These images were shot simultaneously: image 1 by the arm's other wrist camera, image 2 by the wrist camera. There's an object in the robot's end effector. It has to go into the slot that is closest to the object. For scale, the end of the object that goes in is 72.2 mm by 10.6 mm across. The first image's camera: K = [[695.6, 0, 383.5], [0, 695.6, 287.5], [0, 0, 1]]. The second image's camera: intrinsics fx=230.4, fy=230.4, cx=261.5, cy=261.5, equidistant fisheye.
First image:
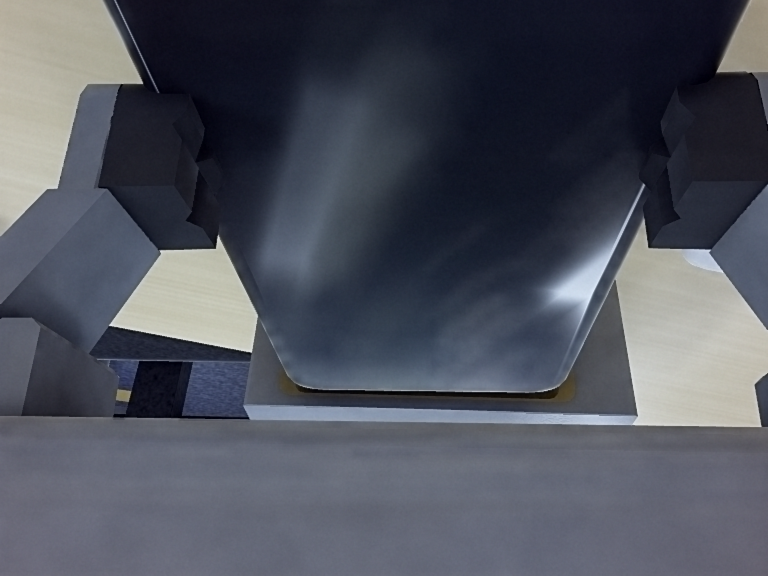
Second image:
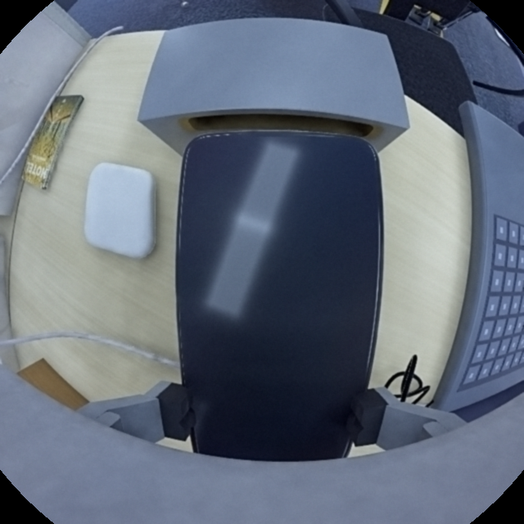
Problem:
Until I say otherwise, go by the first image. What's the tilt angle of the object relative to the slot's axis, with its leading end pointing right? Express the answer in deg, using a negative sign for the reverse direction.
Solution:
+1
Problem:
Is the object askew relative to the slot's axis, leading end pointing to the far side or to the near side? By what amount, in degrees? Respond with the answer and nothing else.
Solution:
far side, 5°
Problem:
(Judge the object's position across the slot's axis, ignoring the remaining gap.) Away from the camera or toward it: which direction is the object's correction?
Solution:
Away from the camera.
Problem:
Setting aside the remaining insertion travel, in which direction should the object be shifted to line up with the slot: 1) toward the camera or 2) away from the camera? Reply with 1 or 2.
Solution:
2
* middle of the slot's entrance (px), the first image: (425, 375)
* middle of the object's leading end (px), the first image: (425, 375)
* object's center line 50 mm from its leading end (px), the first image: (424, 288)
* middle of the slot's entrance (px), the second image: (281, 121)
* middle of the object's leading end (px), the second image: (281, 134)
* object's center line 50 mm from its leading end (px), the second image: (280, 271)
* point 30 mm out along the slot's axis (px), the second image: (279, 193)
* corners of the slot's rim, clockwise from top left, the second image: (185, 118), (376, 126), (365, 137), (195, 130)
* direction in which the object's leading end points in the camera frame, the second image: [0.02, -1.00, -0.02]
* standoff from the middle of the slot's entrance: 7.5 mm
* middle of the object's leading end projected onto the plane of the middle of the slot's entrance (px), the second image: (281, 117)
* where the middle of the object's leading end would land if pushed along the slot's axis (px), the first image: (425, 387)
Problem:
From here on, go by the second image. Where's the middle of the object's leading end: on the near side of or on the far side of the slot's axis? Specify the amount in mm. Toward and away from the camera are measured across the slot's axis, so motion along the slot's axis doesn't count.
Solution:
near side, 3.6 mm
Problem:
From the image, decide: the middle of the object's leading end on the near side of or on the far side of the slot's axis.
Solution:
near side
